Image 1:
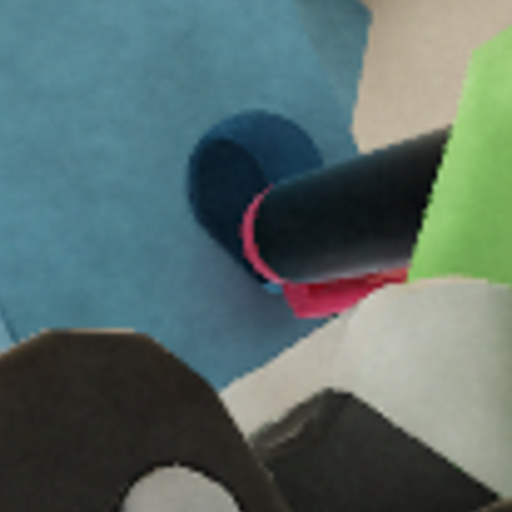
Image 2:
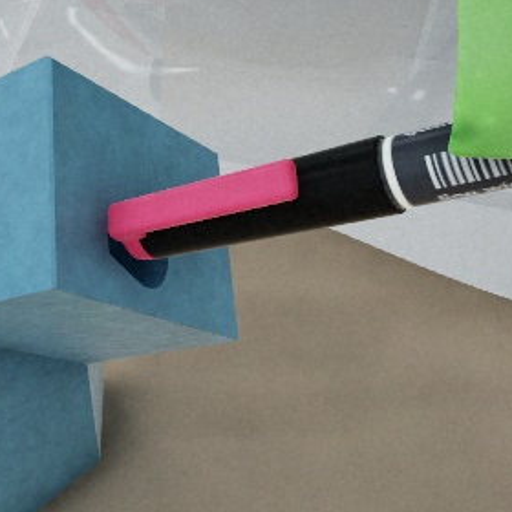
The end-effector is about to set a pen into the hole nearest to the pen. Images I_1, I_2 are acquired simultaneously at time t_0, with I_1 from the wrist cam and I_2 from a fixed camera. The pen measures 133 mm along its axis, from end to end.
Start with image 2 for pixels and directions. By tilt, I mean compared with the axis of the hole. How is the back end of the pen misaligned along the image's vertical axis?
Tilted down
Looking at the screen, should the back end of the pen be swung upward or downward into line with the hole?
upward
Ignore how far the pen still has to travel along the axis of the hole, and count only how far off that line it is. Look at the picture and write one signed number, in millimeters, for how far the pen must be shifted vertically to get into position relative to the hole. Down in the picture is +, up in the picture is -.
+2.8 mm
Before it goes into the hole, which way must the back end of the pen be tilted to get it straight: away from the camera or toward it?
The back end must be tilted 2° away from the camera.
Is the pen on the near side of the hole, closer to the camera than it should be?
Yes
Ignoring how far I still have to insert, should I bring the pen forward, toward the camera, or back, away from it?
I should bring it back.
